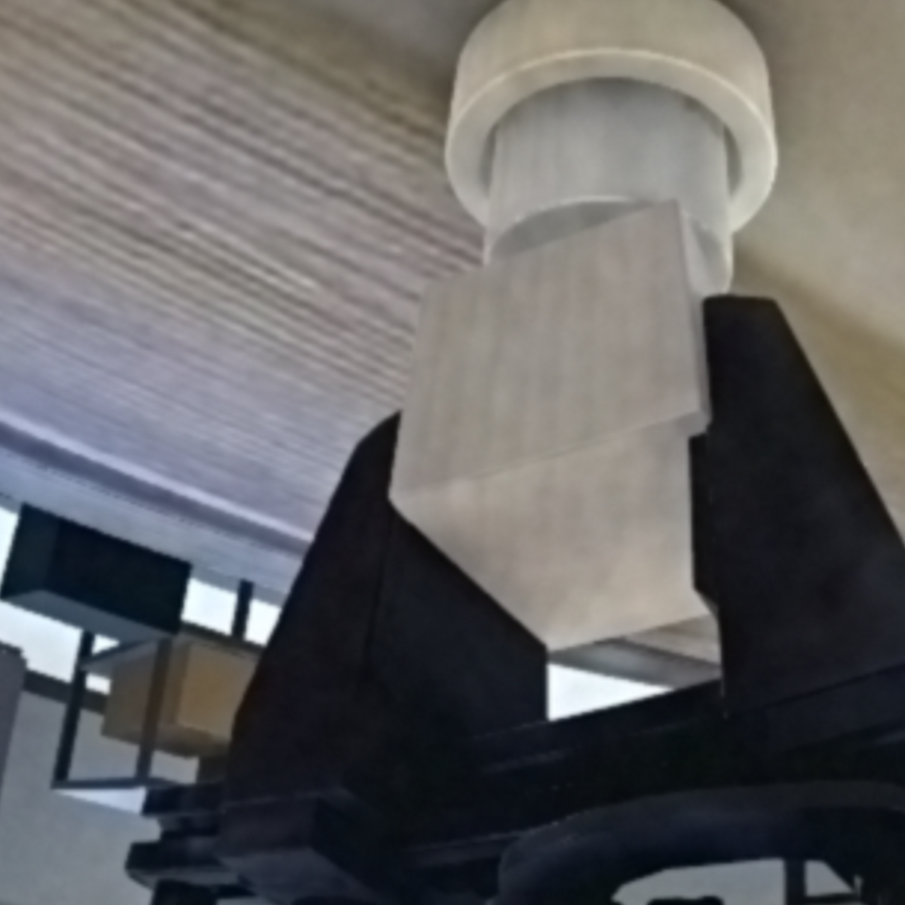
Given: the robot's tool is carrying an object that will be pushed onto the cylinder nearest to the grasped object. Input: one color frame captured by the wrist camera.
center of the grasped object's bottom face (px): (599, 337)
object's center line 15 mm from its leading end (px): (602, 437)
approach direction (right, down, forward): [0.04, -0.78, 0.63]
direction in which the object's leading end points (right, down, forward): [0.01, -0.58, 0.81]
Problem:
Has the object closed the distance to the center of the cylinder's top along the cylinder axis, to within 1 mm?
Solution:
no
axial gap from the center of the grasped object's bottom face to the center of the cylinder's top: 8.5 mm
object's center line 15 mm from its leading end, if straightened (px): (596, 459)
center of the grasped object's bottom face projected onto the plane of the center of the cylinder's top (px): (601, 275)
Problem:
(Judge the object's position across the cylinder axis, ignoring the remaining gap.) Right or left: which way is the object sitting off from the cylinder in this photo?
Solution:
left
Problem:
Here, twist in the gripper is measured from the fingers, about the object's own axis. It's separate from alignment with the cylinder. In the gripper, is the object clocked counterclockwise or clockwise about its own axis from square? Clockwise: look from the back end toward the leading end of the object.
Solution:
clockwise
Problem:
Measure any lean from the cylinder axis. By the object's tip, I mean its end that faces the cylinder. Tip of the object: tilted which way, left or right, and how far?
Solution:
2° to the left
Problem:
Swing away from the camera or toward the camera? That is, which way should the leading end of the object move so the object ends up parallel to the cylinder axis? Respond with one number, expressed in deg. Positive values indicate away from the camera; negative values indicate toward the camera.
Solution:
-15
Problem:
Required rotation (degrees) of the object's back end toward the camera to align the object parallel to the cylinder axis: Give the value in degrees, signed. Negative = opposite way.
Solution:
-15
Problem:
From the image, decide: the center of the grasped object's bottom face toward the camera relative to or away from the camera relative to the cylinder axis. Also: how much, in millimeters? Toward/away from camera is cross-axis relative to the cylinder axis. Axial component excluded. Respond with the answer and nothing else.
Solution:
0.5 mm toward
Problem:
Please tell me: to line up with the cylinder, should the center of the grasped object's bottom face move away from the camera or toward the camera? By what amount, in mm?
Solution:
0.5 mm away
